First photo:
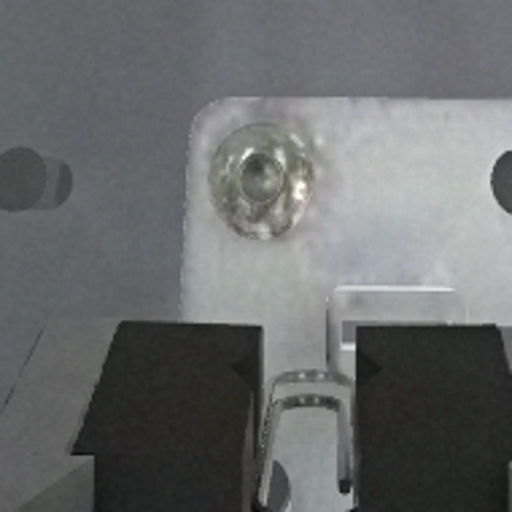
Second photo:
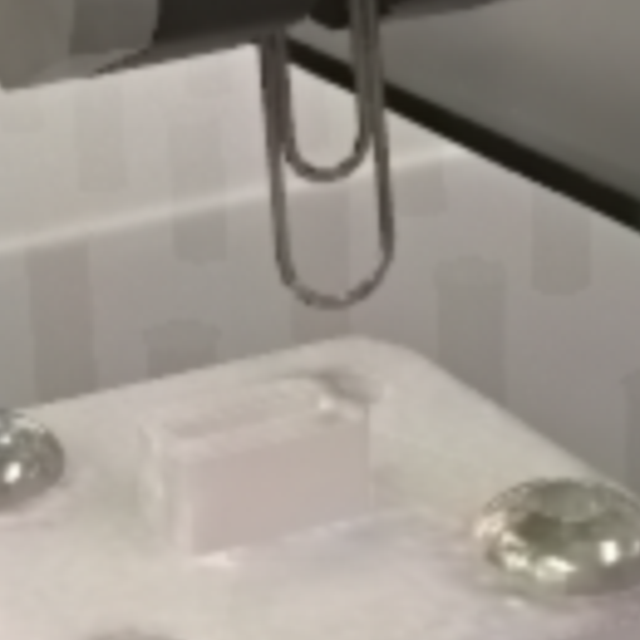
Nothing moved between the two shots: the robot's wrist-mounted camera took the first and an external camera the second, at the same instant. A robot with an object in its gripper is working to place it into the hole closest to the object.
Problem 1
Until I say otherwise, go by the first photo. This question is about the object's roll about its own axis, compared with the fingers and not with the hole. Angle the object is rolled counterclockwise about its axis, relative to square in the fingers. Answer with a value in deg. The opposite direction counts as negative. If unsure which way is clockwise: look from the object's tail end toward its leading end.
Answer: 0
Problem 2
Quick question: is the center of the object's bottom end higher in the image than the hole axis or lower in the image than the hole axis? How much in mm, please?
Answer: Lower, 2 mm
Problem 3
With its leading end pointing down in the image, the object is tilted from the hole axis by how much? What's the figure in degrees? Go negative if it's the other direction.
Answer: -6
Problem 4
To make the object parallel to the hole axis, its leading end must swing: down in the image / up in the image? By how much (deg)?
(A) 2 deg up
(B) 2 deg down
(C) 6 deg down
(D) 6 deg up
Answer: C
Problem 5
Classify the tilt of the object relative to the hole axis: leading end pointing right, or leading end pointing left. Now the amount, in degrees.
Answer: 0 deg
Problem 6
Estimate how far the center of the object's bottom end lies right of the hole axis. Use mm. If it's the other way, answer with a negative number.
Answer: -7
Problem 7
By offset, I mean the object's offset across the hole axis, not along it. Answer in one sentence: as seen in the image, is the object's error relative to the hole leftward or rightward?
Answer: Its error is leftward.
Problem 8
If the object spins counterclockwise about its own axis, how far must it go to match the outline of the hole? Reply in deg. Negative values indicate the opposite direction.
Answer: 0
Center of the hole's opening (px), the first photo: (397, 336)
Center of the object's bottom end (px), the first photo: (313, 374)
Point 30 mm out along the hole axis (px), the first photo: (422, 377)
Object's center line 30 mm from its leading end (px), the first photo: (301, 499)
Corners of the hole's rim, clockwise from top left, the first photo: (341, 320), (453, 321), (454, 351), (341, 350)
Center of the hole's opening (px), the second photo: (252, 414)
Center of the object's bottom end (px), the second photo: (340, 309)
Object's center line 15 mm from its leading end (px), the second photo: (320, 58)
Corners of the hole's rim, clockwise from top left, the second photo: (165, 425), (317, 389), (337, 403), (183, 440)
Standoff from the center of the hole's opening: 4 mm
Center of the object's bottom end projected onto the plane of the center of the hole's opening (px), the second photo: (342, 372)
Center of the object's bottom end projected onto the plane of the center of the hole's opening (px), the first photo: (313, 369)
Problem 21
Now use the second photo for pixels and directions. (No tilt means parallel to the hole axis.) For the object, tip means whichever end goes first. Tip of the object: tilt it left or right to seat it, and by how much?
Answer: Left by 2°
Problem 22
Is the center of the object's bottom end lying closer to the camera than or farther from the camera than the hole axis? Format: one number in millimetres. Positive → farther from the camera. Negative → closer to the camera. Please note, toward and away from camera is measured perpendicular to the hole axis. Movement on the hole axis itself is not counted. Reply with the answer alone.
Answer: 6
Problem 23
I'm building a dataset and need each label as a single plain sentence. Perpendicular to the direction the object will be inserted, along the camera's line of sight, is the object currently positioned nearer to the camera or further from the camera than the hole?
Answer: It is positioned further from the camera.
